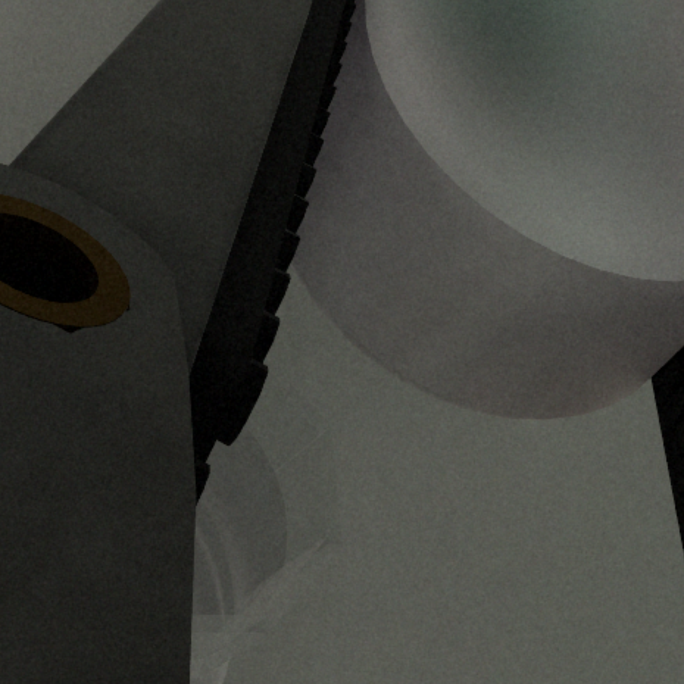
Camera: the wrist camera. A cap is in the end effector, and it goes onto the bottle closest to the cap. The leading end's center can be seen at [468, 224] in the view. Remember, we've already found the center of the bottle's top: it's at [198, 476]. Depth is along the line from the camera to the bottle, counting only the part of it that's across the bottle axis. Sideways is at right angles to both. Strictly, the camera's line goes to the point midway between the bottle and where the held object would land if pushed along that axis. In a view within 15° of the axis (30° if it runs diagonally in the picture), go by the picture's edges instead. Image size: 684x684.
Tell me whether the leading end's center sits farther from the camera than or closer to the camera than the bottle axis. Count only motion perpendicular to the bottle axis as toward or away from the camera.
Farther

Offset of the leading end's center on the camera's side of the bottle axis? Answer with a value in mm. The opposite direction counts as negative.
-9.2

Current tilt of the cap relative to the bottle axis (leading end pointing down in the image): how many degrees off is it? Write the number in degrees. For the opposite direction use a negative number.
7.1

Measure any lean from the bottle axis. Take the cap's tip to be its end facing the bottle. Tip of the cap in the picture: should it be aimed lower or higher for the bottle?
higher

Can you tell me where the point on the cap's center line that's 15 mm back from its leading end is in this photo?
[565, 102]

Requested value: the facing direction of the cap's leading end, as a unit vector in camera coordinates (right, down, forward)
[-0.38, 0.63, 0.68]

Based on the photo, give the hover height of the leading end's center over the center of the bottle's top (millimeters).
37.3 mm

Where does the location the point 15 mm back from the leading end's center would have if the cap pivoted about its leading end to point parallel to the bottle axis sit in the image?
[579, 126]

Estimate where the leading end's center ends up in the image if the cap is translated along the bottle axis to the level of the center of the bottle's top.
[261, 407]
